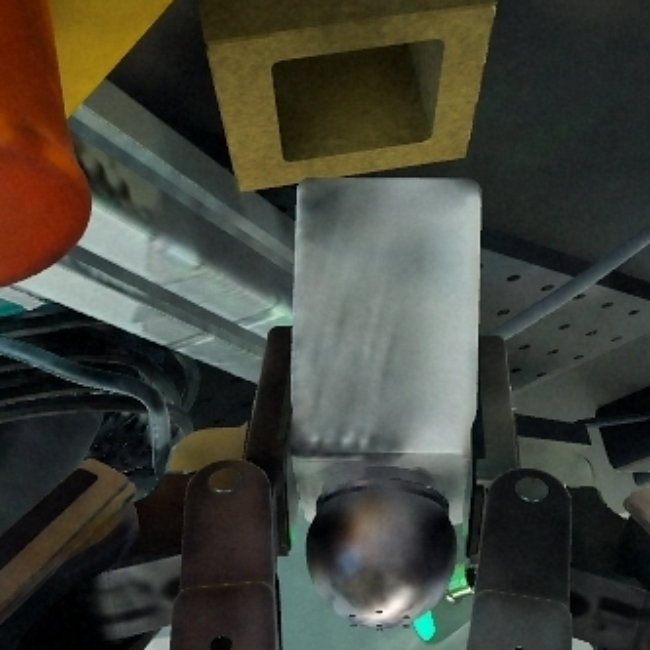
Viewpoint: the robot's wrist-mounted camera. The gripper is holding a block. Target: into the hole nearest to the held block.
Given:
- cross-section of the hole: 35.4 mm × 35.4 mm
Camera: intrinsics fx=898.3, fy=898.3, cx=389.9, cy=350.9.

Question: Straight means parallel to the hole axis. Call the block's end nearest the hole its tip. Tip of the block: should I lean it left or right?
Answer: Left.
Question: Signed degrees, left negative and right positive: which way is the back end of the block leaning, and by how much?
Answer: -11°
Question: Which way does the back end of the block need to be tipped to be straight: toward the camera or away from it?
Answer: The back end needs to be tipped away from the camera.
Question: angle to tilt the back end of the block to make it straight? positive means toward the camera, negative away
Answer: -14°
